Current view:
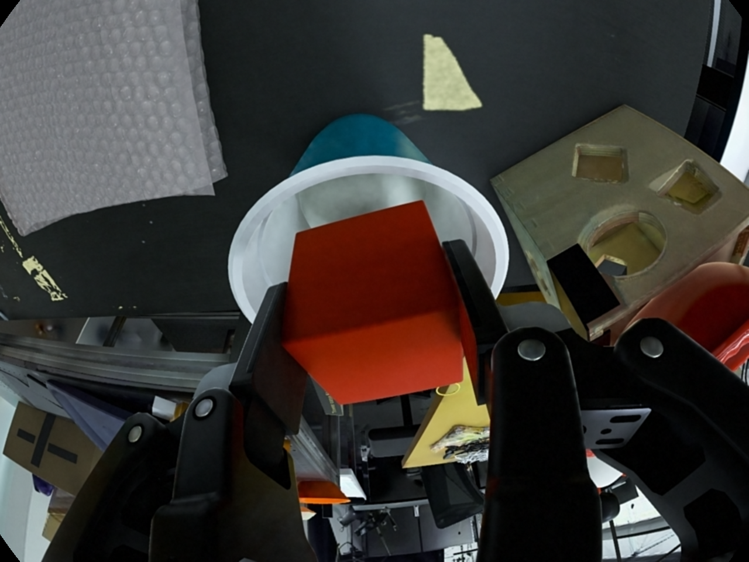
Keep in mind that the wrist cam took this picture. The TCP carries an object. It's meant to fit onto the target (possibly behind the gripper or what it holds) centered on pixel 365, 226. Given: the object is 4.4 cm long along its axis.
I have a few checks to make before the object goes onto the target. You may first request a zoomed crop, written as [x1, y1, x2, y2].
[220, 90, 530, 400]
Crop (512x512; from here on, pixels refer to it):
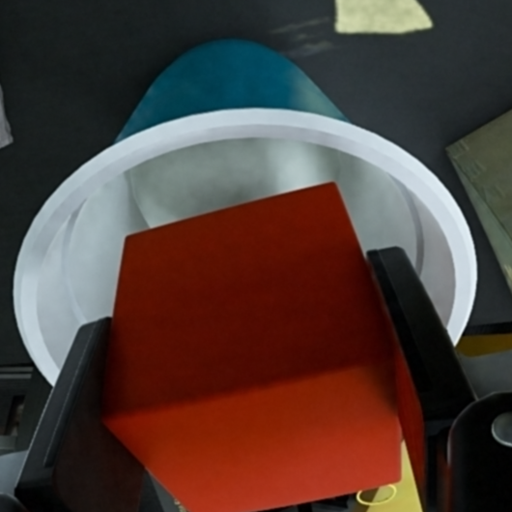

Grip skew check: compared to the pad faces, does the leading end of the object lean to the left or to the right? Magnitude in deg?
Left, 1 deg

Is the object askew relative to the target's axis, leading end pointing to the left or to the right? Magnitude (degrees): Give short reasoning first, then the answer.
Leading end at [253, 283]
30 mm back along its center line: [267, 394]
If it were straight, that would be at [265, 392]
The difference has a component of 1.4 px to the right
At about 5.44 px/mm, that's 1.4 / 5.44 = 0.3 mm
Its back end leans asin(0.3 / 30) = 1° that way, so its leading end points to the left
Answer: Left, 1 deg

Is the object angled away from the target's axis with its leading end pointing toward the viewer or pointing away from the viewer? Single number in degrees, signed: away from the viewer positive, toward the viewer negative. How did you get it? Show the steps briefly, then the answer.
If it were straight, the object would be seen about 42° from end-on
It's seen about 43° from end-on
Its back end leans 43 - 42 = 1° away from the viewer, so its leading end points toward the viewer
Answer: -1

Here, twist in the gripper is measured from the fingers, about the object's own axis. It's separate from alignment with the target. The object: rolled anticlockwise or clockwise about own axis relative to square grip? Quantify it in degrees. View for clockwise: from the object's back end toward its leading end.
Clockwise, 1 deg

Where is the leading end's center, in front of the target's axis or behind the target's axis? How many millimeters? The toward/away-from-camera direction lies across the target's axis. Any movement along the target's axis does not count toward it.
In front, 4.2 mm

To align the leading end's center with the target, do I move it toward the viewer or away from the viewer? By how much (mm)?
Away, 4.2 mm

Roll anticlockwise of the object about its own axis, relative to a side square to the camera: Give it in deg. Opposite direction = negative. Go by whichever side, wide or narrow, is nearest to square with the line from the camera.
9
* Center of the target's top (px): [240, 225]
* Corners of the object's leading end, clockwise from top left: [123, 234], [335, 178], [359, 324], [193, 362]
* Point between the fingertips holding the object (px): [249, 327]
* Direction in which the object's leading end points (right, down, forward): [-0.08, -0.72, 0.69]
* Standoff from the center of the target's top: 29.0 mm
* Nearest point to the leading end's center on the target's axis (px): [247, 298]
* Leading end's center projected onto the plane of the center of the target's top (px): [246, 211]
